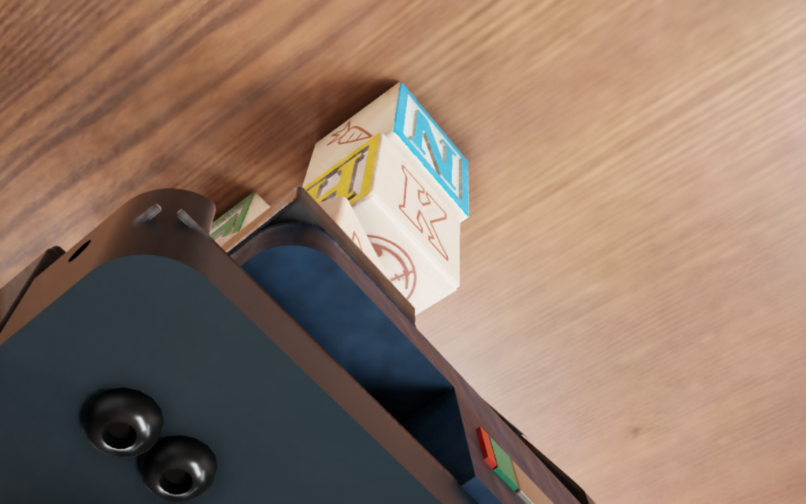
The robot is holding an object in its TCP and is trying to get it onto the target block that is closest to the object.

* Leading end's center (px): (311, 273)
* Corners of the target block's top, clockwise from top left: (265, 264), (370, 191), (461, 289), (357, 352)
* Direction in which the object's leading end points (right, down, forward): [0.07, -0.54, 0.84]
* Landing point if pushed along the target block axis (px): (315, 258)

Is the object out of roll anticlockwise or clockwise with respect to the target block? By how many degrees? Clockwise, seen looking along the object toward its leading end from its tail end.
15° clockwise

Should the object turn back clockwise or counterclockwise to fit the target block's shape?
counterclockwise

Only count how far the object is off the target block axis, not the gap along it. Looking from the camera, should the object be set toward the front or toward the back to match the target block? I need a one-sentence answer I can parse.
It should be set toward the back.

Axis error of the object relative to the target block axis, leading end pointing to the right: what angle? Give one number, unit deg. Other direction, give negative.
+1

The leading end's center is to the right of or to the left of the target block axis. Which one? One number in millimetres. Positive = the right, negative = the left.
-10.9

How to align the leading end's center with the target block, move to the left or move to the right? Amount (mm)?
10.9 mm right
